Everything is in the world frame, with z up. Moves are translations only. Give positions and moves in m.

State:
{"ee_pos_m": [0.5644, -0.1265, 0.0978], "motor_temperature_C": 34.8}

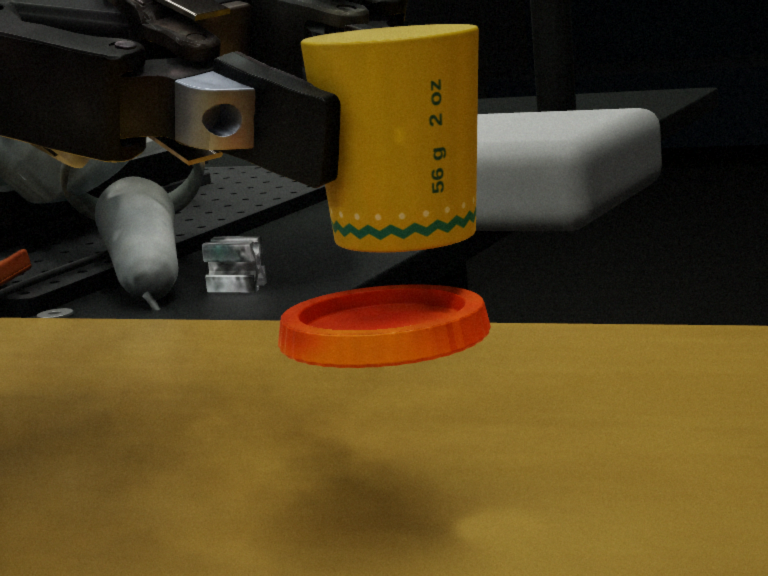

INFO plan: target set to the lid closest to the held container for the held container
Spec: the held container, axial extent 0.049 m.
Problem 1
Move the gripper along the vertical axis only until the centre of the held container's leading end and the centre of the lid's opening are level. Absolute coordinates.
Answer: [0.5644, -0.1265, 0.0841]
